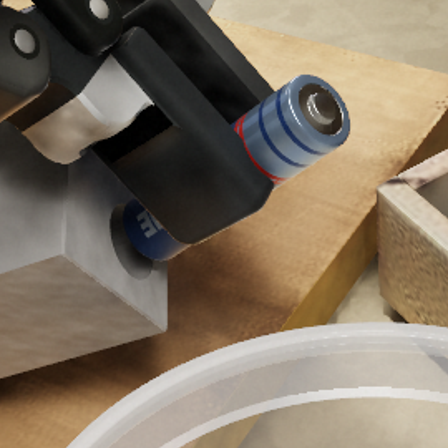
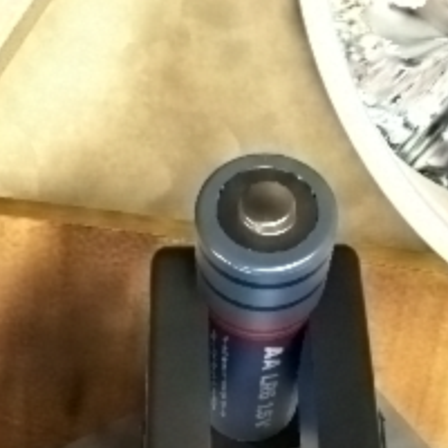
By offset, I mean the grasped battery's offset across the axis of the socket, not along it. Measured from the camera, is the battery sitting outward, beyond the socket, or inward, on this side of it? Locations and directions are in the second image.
Outward
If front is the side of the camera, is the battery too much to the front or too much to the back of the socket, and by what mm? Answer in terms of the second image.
Too much to the back, 1.6 mm.
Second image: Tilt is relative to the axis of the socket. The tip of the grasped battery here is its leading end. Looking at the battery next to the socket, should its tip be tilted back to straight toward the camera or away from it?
Its tip should be tilted back toward the camera.
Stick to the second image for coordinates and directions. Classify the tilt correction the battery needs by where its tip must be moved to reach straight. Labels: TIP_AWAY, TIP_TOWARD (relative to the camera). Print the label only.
TIP_TOWARD
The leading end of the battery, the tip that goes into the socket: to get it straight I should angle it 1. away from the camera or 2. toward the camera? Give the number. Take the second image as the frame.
2
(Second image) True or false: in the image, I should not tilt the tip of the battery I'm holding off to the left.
True
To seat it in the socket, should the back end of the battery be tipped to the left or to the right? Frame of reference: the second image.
left
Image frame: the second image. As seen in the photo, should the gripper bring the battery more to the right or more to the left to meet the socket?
It should bring it more to the right.
